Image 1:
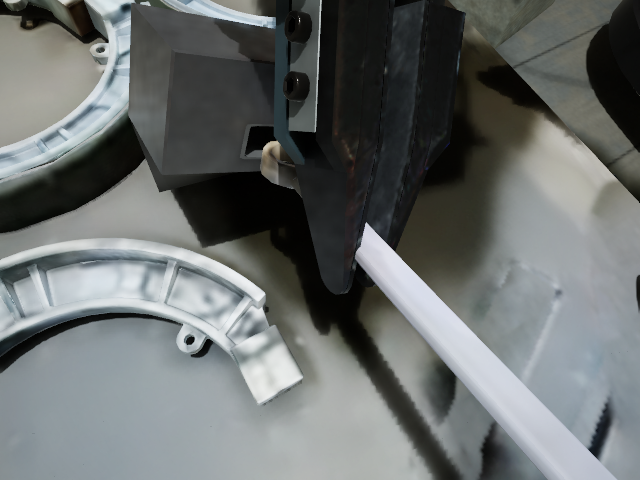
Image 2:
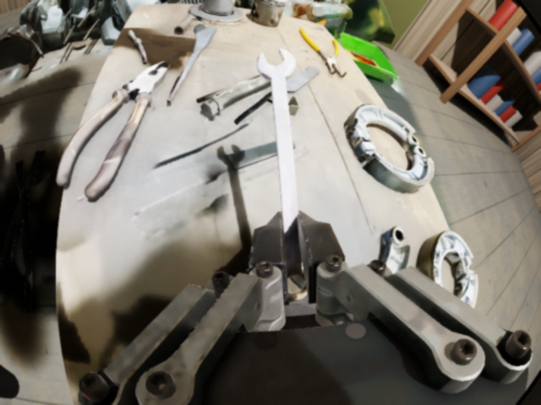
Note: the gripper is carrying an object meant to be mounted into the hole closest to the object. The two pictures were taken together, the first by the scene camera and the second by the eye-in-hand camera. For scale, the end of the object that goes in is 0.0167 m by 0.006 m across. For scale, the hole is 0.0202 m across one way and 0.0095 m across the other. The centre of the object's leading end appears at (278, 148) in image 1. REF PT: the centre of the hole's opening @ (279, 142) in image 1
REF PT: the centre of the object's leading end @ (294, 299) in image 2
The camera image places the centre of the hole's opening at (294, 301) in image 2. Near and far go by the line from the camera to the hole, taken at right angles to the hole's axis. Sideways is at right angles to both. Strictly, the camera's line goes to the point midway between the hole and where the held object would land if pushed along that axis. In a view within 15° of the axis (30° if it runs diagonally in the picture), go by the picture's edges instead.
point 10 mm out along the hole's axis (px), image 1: (296, 160)
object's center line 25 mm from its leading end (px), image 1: (323, 198)
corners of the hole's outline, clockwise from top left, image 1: (250, 125), (313, 127), (305, 156), (243, 157)
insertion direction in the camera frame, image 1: [-0.52, -0.62, 0.59]
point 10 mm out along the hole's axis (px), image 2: (293, 283)
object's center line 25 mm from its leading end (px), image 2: (292, 253)
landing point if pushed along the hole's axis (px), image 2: (294, 299)
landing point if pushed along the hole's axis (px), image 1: (277, 148)

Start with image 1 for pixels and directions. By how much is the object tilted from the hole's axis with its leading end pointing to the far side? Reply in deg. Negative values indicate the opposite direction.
1

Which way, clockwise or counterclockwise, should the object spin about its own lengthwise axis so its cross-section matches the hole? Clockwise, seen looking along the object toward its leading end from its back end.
clockwise

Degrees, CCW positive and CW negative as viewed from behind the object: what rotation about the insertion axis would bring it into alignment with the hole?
-3°

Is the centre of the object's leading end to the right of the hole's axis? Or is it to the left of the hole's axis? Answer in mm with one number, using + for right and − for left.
-1.6

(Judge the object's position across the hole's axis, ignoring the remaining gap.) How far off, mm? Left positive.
1.6 mm

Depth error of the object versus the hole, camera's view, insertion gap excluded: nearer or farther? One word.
farther

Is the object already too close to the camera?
No

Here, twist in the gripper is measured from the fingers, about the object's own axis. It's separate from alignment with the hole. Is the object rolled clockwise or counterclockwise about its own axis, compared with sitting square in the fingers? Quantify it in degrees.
4 deg counterclockwise
